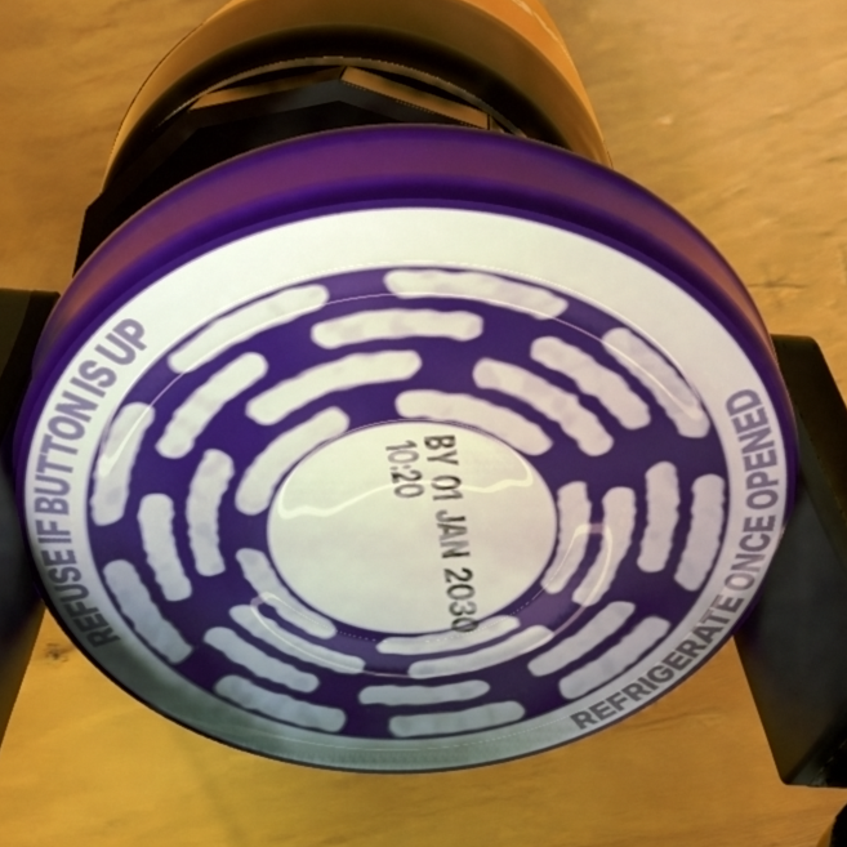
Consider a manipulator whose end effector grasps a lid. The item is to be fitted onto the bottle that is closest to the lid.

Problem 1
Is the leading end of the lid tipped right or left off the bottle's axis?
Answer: left
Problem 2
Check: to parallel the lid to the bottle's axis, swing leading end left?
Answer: no
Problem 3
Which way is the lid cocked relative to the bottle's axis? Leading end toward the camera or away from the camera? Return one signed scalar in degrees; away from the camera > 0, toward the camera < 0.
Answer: -8
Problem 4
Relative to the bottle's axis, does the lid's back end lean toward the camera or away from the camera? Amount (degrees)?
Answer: away, 8 deg
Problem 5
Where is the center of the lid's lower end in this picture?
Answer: (410, 469)
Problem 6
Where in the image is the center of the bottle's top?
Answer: (333, 353)
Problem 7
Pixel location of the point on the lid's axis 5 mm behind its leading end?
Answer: (412, 507)
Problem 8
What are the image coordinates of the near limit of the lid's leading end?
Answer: (497, 127)
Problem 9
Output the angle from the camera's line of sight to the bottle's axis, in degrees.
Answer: 26 deg
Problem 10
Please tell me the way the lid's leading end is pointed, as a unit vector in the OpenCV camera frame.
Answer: [-0.06, -0.57, 0.82]
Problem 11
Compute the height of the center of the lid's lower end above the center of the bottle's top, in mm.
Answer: 24 mm
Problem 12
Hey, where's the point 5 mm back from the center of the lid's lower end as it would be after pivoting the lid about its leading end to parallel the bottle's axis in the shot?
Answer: (407, 500)
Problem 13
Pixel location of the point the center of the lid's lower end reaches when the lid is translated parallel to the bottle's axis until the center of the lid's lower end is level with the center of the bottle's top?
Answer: (423, 357)
